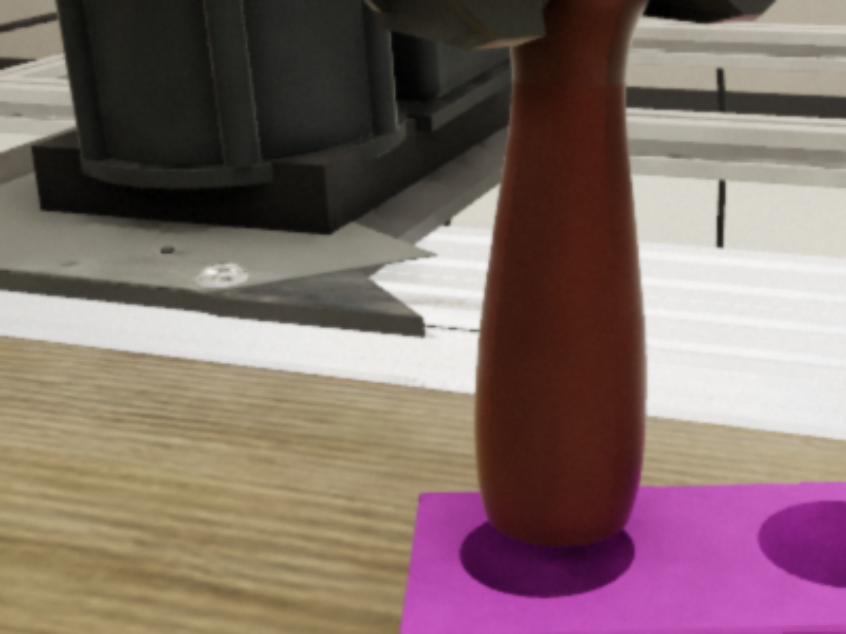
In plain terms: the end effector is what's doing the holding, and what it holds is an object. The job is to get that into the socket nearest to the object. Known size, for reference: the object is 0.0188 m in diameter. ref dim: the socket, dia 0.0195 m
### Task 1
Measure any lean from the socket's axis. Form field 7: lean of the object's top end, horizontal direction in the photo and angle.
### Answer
Right, 2°
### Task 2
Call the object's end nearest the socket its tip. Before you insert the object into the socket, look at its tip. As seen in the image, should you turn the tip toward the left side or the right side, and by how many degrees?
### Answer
The right side, 2 degrees
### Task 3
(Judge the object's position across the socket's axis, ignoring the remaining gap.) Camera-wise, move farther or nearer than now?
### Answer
Nearer
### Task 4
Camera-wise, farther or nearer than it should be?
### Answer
Farther
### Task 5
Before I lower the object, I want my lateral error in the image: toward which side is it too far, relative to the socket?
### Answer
The right.
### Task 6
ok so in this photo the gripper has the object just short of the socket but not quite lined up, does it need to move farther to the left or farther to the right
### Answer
farther to the left
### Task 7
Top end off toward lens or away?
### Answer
away
